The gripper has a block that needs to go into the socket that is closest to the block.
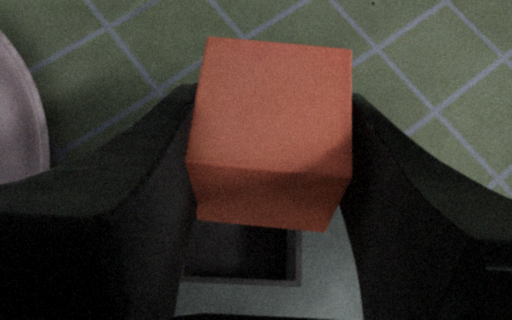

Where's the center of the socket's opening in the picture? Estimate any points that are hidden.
(240, 220)
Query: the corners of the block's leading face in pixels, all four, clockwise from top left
(214, 114), (328, 125), (325, 233), (197, 220)
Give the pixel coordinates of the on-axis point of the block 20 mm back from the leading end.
(270, 134)
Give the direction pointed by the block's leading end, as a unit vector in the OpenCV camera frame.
[-0.03, 0.47, 0.88]
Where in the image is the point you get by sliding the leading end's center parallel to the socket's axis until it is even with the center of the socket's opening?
(261, 185)
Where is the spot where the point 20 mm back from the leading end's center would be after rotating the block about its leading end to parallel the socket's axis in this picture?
(274, 146)
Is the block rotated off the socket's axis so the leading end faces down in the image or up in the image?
down
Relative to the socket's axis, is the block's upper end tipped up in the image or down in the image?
up
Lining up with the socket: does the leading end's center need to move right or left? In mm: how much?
7 mm left
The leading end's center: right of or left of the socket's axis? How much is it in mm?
7 mm right
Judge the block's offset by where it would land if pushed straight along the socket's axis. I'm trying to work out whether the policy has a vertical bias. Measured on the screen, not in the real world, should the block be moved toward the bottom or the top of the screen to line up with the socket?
Bottom
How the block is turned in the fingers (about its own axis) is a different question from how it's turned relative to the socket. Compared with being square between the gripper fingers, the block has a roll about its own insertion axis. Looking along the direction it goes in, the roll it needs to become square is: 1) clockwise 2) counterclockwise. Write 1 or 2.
2
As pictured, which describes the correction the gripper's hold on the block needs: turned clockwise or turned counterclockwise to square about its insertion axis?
It needs to be turned counterclockwise.
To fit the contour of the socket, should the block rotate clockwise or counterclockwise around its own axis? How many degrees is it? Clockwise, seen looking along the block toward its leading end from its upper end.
4° counterclockwise
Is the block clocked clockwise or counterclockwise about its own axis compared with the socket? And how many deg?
4° clockwise
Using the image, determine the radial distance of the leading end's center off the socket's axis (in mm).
13
